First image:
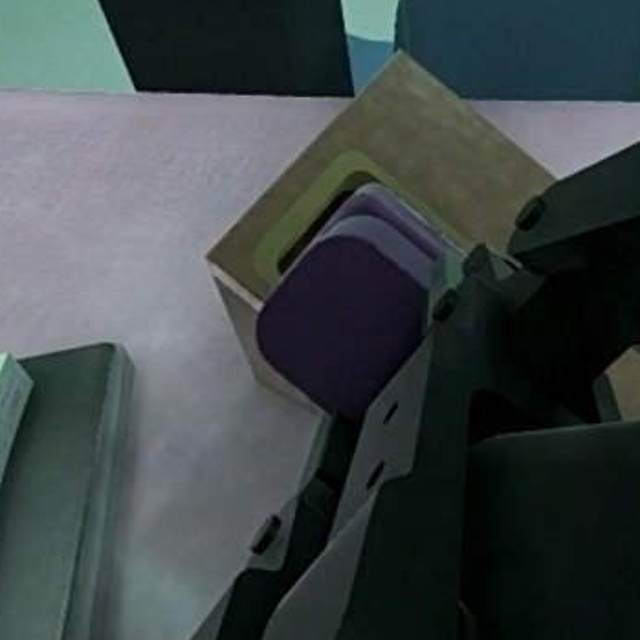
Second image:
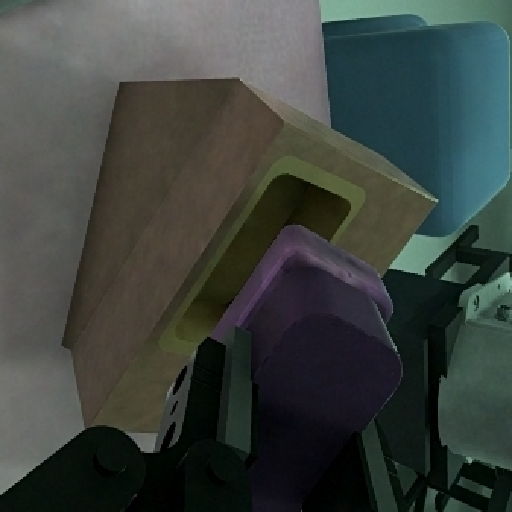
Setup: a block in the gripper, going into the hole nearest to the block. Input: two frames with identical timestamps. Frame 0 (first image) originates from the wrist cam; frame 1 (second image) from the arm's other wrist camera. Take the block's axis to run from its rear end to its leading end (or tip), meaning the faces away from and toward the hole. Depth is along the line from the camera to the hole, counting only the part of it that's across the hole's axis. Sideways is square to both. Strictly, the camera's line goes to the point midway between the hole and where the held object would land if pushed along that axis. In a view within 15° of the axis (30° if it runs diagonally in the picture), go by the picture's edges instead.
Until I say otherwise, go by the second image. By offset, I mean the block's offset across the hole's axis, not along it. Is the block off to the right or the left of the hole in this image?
The left
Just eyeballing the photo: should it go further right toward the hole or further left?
It should go further right.
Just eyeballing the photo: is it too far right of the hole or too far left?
It's too far left.
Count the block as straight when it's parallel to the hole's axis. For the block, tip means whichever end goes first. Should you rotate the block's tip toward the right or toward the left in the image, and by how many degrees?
Toward the left, 13°
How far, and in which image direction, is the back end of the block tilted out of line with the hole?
13° to the left
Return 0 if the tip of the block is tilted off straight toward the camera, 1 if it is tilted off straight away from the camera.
1
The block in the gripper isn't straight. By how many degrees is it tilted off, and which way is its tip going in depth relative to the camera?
23°, tip away from the camera
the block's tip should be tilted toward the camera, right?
yes
